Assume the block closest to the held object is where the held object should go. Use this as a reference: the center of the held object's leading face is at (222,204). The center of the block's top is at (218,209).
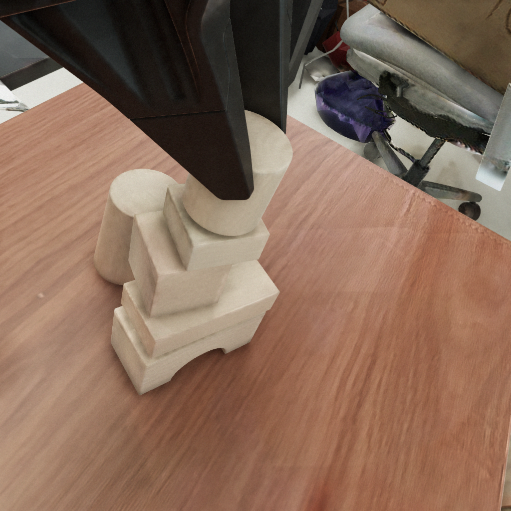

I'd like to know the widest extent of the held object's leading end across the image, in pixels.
82
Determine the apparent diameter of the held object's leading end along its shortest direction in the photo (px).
57
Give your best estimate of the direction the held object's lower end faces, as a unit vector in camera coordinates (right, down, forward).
[-0.34, 0.58, 0.74]
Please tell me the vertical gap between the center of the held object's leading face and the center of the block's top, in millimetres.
2.4
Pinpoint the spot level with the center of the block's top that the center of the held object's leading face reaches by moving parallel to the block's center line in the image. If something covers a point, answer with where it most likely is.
(220,209)
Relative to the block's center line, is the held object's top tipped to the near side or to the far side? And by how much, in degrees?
1° to the near side
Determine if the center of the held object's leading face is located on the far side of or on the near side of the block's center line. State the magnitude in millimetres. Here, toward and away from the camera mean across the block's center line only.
0.3 mm to the far side
